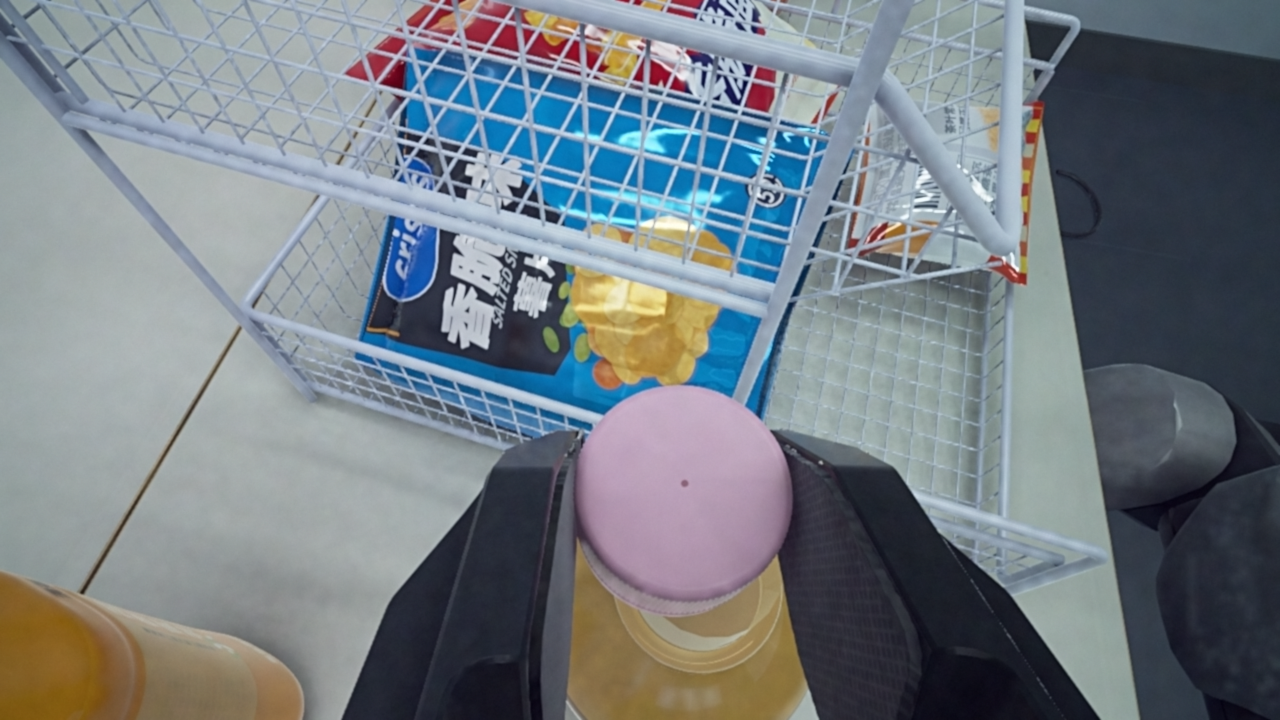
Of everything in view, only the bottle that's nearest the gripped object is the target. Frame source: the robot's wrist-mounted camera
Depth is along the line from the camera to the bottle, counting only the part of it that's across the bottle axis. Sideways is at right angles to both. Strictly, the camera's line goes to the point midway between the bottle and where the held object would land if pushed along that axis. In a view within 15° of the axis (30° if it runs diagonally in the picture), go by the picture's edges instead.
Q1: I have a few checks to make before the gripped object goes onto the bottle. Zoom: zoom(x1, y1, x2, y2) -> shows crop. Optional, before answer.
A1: zoom(540, 320, 940, 720)
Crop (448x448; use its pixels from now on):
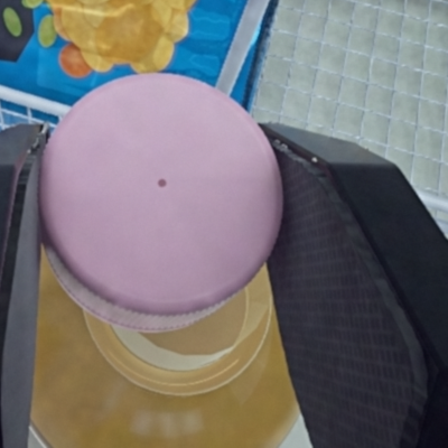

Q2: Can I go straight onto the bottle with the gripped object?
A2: Not yet. Tilt the gripped object's tail end 3 degrees farther from the camera, pivoting on its lower end. Move the gripped object 8 mm right and 1 mm closer to the camera. Then push it straight on.

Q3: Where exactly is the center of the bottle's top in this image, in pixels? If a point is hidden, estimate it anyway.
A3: (190, 266)

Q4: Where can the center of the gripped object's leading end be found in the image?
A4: (147, 218)

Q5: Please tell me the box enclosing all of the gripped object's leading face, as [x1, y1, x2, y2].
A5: [41, 118, 253, 332]

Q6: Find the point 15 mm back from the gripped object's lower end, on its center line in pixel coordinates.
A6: (159, 189)

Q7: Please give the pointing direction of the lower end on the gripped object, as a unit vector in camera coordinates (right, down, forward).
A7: [-0.05, 0.44, 0.90]

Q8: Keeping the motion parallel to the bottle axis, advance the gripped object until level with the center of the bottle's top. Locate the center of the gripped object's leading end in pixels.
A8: (142, 236)

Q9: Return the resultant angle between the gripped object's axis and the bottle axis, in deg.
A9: 4 degrees
